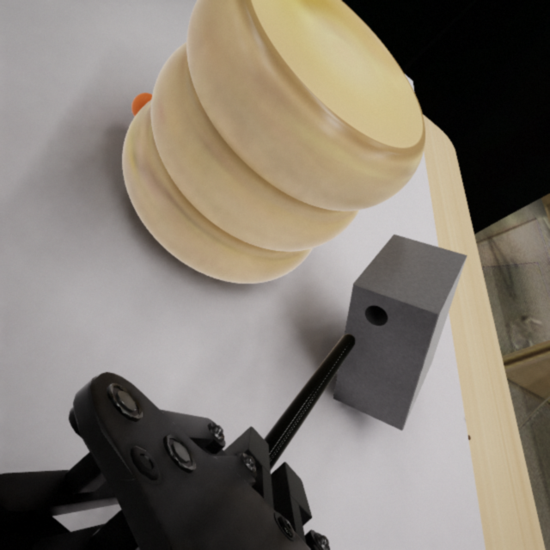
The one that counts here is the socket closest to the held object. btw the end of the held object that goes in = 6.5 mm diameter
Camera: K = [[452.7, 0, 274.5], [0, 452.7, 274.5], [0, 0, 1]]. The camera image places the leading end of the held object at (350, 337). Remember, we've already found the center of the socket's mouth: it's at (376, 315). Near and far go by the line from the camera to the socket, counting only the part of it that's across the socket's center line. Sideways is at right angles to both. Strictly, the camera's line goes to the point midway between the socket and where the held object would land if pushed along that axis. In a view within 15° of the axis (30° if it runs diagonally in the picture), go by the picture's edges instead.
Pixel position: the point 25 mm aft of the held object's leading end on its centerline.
(323, 375)
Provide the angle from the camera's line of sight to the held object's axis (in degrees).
42
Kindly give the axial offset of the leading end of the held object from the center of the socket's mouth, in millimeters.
16
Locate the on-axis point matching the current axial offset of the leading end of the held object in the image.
(362, 336)
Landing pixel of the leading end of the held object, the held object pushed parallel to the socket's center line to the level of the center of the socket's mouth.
(365, 316)
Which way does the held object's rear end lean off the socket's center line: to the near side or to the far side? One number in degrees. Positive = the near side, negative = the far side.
0
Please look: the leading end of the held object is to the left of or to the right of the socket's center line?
Left
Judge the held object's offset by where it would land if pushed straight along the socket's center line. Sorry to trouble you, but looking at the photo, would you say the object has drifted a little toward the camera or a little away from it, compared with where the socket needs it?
away
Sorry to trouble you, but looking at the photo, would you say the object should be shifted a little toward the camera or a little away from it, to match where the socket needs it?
toward
